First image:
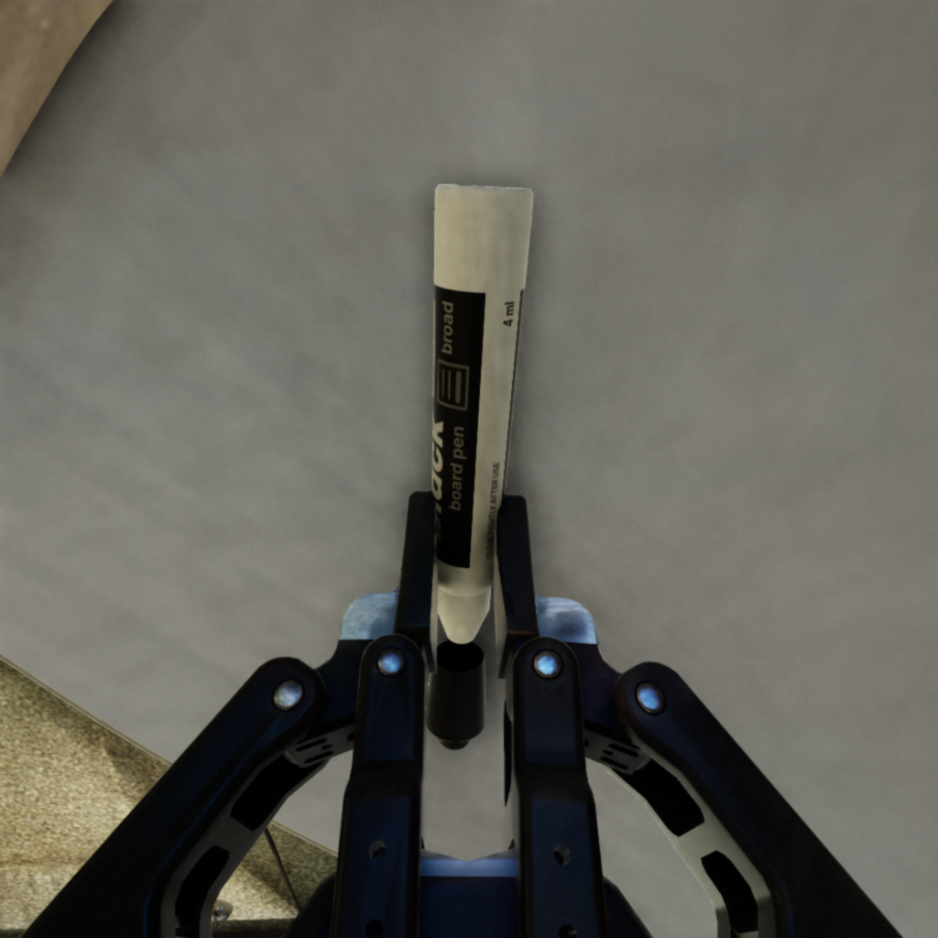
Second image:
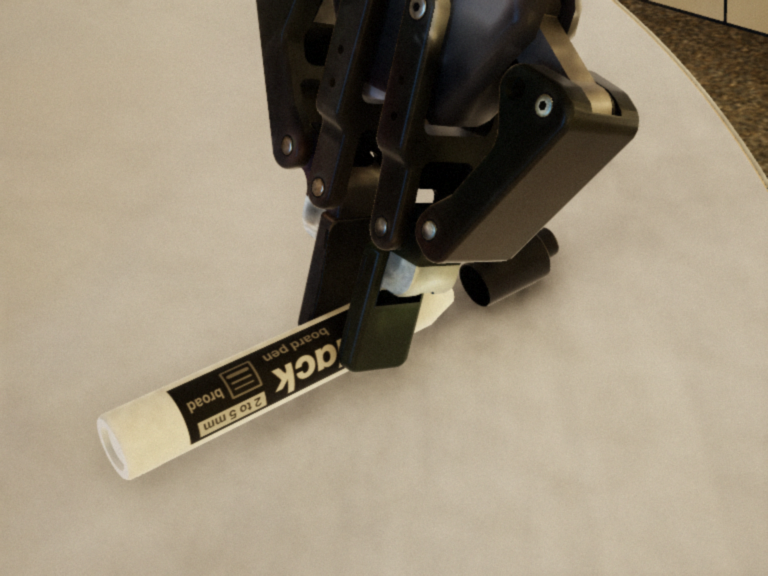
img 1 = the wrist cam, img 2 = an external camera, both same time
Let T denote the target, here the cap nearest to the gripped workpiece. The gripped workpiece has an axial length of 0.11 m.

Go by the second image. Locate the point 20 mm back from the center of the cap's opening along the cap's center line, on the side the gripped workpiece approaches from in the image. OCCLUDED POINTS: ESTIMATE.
(424, 316)

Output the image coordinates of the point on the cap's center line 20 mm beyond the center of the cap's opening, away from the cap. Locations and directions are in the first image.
(461, 596)

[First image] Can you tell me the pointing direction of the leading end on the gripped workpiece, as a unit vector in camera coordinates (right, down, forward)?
[-0.05, 0.89, 0.46]

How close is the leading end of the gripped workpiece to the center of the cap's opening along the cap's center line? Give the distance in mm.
11 mm

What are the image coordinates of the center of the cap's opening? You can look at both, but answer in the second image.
(475, 285)

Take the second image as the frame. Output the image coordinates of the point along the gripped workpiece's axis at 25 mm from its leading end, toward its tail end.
(378, 322)

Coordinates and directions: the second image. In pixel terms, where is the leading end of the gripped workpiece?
(445, 290)

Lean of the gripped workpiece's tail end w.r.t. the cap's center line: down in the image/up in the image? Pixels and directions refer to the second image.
Up

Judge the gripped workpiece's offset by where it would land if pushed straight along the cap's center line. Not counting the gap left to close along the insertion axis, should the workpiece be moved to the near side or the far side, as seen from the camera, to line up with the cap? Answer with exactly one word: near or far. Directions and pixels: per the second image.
far

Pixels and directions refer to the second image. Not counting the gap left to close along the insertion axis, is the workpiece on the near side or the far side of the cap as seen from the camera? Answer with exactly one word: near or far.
near

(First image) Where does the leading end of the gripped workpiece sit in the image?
(461, 633)

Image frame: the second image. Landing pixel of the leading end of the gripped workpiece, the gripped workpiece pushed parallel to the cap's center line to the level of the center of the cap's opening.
(473, 274)

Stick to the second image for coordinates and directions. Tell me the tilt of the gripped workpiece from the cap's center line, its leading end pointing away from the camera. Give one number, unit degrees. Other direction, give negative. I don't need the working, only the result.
5

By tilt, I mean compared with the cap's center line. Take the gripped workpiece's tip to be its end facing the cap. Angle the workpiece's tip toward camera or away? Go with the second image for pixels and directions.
toward

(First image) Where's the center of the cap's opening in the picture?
(458, 656)

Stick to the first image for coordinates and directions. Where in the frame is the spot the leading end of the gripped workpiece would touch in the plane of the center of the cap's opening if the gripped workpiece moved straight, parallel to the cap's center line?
(459, 665)

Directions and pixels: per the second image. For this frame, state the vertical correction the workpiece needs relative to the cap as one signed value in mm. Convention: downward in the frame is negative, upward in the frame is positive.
-3 mm

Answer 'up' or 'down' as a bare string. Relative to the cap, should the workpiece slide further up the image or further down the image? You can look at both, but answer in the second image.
down

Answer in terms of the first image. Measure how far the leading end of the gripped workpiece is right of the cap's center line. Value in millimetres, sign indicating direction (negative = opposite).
0
